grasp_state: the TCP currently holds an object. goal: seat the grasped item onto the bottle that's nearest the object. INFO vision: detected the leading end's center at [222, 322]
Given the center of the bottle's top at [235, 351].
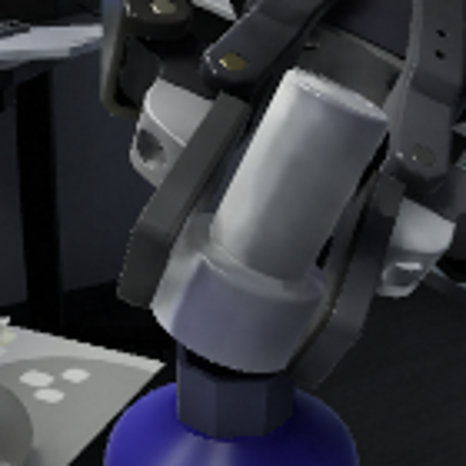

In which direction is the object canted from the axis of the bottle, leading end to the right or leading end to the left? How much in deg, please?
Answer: Left, 22 degrees
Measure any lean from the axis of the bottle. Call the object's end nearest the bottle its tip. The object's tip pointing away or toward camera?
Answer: away
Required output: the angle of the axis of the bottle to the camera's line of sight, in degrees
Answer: 62 degrees
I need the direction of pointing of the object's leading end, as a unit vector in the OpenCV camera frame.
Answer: [-0.42, 0.74, 0.52]
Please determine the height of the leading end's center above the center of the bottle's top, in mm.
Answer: 6.0 mm
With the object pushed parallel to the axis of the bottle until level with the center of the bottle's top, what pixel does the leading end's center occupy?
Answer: [222, 351]
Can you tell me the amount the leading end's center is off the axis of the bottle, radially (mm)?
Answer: 2.5 mm
